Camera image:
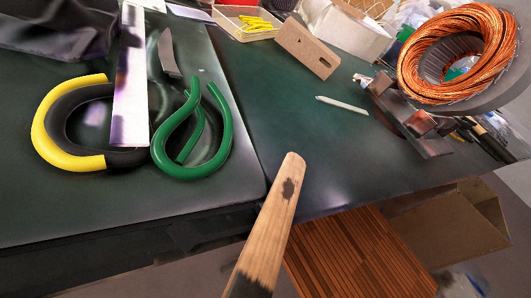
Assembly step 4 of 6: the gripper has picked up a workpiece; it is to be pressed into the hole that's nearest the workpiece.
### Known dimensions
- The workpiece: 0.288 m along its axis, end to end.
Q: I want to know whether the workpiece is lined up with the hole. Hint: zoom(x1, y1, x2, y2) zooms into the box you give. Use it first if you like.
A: zoom(160, 28, 430, 298)
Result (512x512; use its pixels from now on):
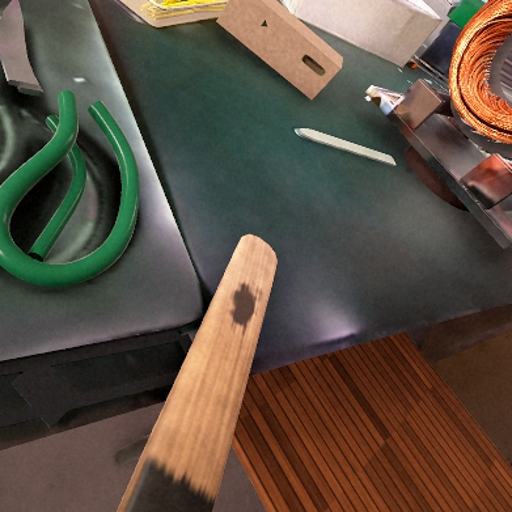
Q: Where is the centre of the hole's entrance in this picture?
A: [313, 65]
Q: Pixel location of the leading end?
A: [262, 241]
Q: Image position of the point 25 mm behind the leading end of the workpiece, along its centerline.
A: [249, 278]
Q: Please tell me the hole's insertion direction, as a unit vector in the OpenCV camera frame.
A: [0.31, -0.62, 0.72]
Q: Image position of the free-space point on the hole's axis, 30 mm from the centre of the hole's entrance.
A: [310, 76]
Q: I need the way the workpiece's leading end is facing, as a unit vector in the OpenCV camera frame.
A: [0.35, -0.66, 0.67]
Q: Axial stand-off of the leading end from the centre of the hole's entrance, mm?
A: Hard to tell at this size: probably 234 to 275 mm. A closer look would settle it.
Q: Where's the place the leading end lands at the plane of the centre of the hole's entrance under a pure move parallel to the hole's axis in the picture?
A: [310, 78]
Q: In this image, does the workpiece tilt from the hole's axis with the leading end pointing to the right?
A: Yes
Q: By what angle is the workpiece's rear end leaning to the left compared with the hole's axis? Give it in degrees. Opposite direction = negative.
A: 2
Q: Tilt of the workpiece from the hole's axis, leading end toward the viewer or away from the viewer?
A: Toward
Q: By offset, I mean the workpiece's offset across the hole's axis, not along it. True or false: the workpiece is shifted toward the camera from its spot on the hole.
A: False
